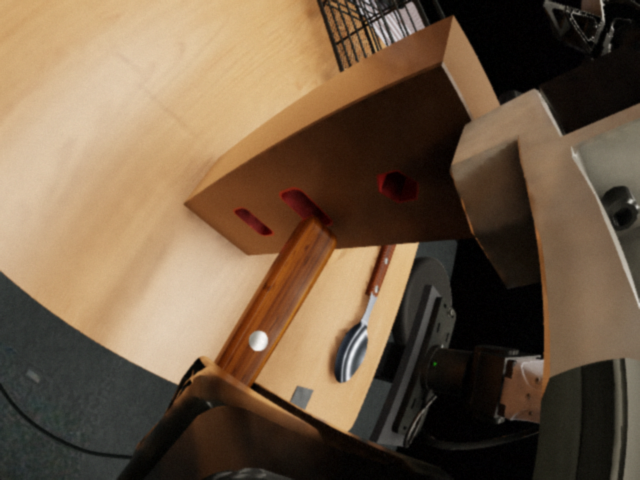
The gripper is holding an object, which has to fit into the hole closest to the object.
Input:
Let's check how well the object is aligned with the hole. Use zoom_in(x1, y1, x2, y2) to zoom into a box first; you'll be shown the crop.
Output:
zoom_in(180, 140, 420, 380)
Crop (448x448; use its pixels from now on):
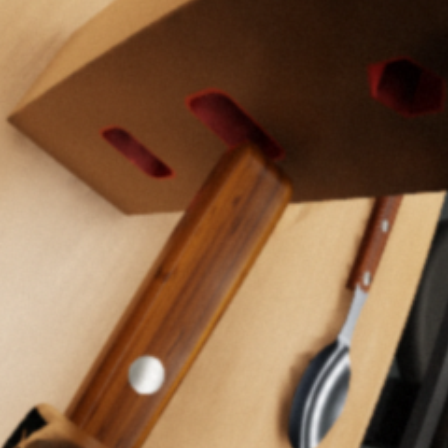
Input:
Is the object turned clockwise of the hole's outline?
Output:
No.
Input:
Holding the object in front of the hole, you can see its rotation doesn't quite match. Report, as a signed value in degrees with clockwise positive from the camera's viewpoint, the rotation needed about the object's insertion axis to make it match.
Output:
+10 degrees
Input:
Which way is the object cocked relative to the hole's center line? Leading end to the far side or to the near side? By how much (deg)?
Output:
4° to the far side
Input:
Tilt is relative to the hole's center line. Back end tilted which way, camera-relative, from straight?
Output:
Toward the camera.
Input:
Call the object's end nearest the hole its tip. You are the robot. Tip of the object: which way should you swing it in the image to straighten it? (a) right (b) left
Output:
b
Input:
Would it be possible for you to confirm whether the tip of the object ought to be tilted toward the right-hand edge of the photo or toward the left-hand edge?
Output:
It ought to be tilted toward the left-hand edge.
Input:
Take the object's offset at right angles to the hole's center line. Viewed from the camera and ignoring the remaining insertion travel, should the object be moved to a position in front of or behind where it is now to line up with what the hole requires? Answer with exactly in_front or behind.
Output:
in_front
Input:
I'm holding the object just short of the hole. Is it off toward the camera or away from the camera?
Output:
It's off away from the camera.
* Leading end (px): (267, 160)
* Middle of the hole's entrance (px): (235, 128)
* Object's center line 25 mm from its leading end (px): (214, 247)
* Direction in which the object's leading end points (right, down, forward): [0.45, -0.75, 0.49]
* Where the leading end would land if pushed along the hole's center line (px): (271, 152)
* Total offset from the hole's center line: 10 mm
